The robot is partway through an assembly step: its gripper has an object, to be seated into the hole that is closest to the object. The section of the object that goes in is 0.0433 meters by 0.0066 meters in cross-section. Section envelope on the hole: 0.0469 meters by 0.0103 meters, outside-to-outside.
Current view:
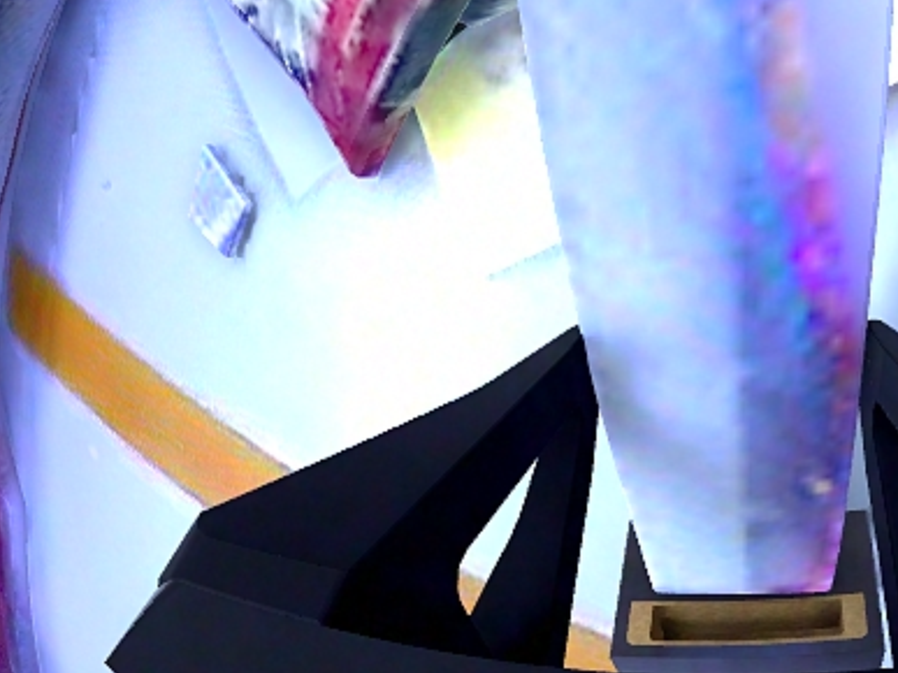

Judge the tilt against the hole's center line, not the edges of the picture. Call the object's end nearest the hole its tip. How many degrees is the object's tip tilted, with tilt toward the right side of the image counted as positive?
-4°

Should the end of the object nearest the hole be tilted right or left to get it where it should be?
right

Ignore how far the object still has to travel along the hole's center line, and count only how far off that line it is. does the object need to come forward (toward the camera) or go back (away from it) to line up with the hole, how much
forward, 6.8 mm

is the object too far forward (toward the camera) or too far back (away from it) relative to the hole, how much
too far back, 6.8 mm

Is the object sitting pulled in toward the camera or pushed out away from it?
Pushed out away from the camera, 6.8 mm.
